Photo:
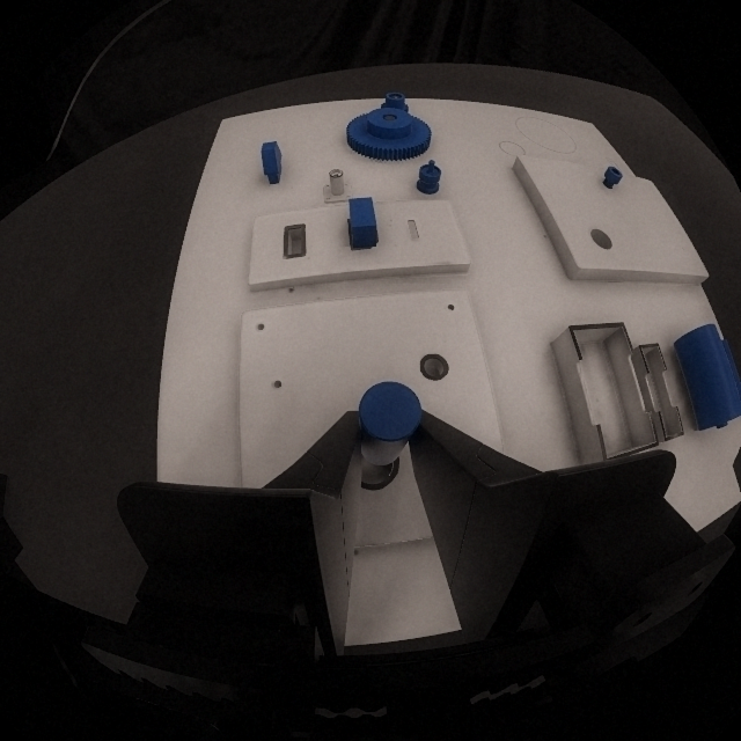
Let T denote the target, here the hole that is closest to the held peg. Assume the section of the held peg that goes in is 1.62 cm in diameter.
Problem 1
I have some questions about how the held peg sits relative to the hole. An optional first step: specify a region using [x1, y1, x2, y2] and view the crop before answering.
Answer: [310, 380, 450, 520]
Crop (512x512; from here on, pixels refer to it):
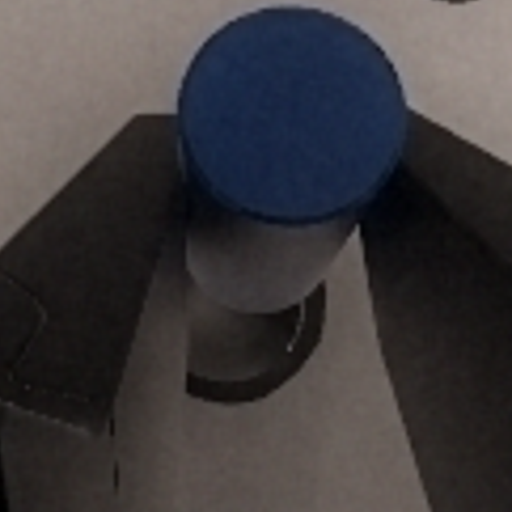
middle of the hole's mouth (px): (226, 304)
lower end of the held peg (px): (257, 239)
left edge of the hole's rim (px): (148, 304)
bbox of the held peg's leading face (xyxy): [181, 166, 333, 313]
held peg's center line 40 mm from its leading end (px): (282, 145)
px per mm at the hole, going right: 9.1
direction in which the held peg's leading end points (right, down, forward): [-0.02, 0.38, 0.92]
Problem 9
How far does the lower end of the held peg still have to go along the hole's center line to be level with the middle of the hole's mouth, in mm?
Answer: Hard to tell when looking along the axis: roughly 0 to 14 mm. A look from the side would help.
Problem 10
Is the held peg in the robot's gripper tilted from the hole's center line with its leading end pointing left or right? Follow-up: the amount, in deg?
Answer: left, 0.9°
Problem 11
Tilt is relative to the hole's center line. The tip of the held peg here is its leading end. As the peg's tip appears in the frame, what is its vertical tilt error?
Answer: Tip tilted down
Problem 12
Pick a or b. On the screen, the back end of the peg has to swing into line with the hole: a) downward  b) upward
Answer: a
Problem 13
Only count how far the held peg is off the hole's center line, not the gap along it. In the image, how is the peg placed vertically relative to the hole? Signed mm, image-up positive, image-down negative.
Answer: +6.6 mm
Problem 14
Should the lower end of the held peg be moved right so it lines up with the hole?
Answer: no
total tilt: 2.6°
